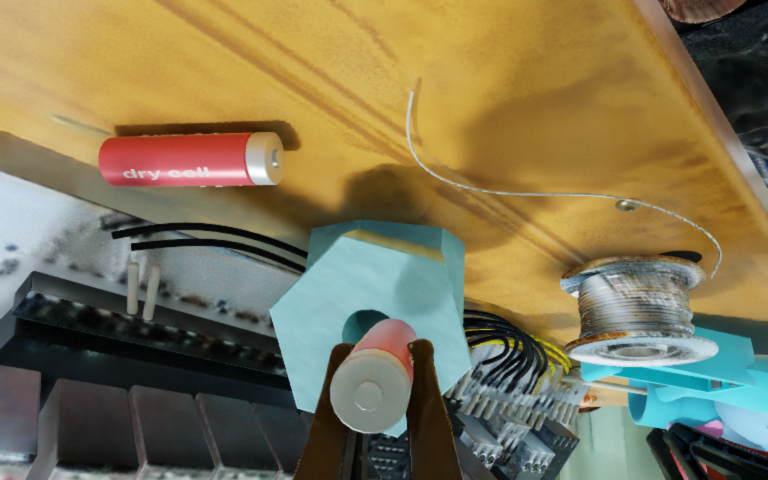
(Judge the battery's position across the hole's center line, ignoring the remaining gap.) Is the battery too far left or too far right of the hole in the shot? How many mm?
Right, 7 mm

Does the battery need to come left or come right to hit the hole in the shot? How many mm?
Left, 7 mm

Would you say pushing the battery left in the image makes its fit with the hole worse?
No

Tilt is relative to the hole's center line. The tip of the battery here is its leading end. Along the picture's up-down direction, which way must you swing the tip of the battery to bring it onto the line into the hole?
Upward
